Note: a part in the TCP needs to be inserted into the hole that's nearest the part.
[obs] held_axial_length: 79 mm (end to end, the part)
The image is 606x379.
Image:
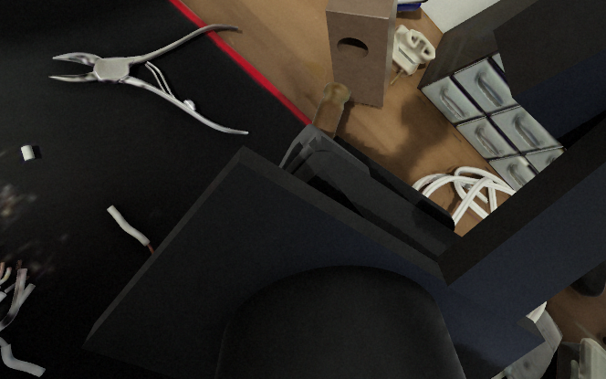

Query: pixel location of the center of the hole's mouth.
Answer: [352, 48]

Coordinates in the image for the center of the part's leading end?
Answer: [338, 88]

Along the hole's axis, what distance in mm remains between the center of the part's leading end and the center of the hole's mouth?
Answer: 34.0 mm

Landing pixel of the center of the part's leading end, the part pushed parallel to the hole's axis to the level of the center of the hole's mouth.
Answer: [353, 45]

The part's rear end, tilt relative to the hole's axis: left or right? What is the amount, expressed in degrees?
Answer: 0 deg

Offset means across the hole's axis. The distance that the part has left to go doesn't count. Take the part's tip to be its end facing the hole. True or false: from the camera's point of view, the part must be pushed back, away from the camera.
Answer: True

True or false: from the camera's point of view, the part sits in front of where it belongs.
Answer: True

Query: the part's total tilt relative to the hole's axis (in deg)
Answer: 1 deg
